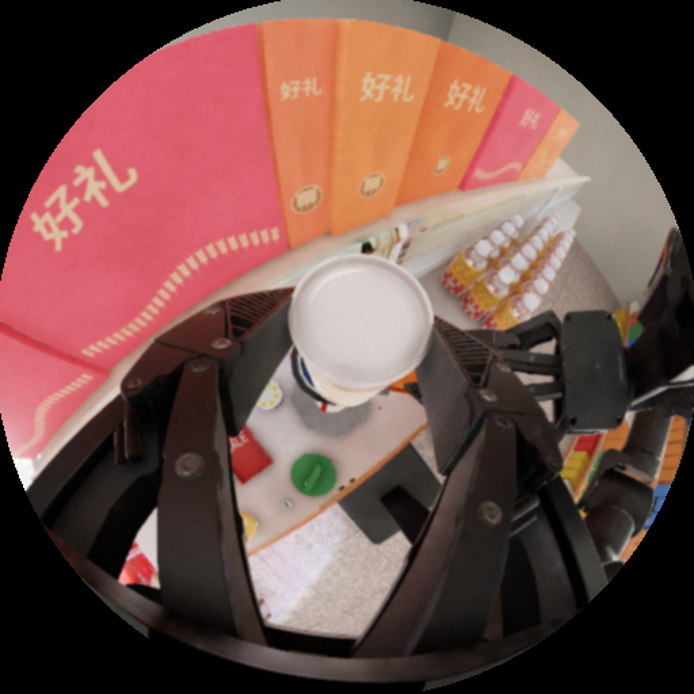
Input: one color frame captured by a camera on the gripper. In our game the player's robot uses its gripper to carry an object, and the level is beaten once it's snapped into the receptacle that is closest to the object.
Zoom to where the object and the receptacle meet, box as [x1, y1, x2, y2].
[240, 270, 440, 470]
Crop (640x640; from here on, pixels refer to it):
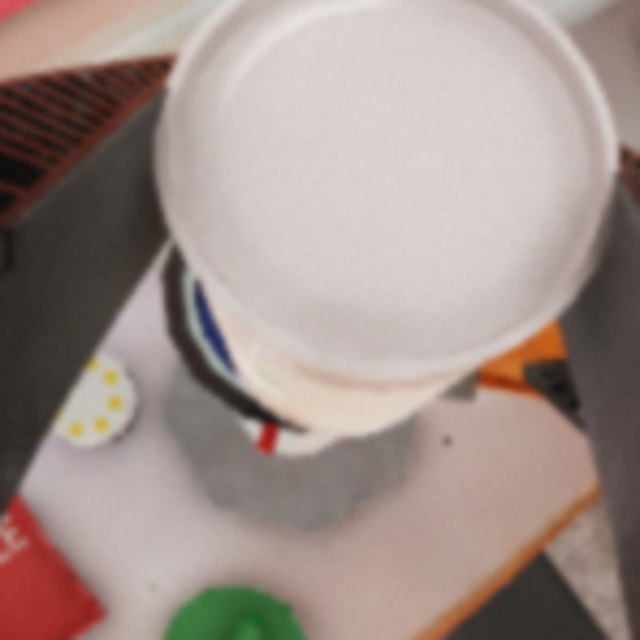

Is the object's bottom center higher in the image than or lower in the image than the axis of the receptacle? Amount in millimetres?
lower, 10 mm

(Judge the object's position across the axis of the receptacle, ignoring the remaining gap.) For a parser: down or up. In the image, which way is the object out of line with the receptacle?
down

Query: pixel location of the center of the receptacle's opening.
(306, 284)

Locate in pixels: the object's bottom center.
(342, 317)

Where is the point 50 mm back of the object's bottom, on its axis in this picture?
(358, 261)

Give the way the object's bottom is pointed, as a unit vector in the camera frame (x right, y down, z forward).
[-0.06, 0.31, 0.95]

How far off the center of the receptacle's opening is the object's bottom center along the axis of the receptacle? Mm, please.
Hard to tell from nearly end-on: about 0 to 20 mm. A look from the side would help.

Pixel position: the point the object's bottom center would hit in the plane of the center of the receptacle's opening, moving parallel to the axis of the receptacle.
(340, 321)
